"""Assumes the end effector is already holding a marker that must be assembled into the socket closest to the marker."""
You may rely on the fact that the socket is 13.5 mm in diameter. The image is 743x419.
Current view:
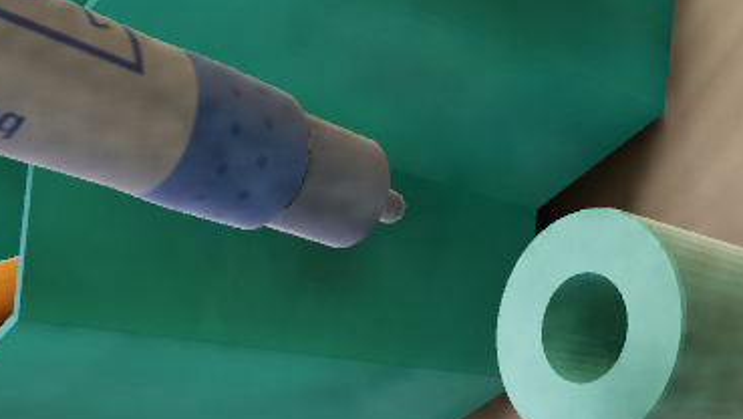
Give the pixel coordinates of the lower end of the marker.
(400, 210)
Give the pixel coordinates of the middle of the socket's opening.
(583, 327)
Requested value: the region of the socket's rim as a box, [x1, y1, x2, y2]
[541, 272, 627, 383]
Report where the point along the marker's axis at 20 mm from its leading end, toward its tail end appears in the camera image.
(225, 146)
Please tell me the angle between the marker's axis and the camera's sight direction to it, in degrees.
48
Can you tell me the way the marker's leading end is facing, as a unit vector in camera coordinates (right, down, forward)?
[0.57, 0.15, 0.81]
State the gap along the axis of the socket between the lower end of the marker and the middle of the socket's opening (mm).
34.1
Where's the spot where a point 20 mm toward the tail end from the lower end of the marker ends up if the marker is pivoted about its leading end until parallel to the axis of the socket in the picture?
(216, 164)
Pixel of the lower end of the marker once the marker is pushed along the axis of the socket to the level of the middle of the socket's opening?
(621, 265)
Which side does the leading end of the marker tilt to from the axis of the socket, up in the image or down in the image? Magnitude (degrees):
4 degrees down
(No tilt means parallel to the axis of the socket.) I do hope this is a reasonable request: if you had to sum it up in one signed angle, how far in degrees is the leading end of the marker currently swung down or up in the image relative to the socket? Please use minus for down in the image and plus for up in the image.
-4°
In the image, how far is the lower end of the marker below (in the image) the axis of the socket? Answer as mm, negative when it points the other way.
-8.1
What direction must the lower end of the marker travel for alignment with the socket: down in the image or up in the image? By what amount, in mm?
8.1 mm down
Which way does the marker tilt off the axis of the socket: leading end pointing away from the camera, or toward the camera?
Away
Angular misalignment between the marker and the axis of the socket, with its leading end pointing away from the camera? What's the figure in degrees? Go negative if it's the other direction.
2
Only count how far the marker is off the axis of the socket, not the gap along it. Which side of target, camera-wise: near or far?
Near.
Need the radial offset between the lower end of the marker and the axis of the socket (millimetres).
8.9
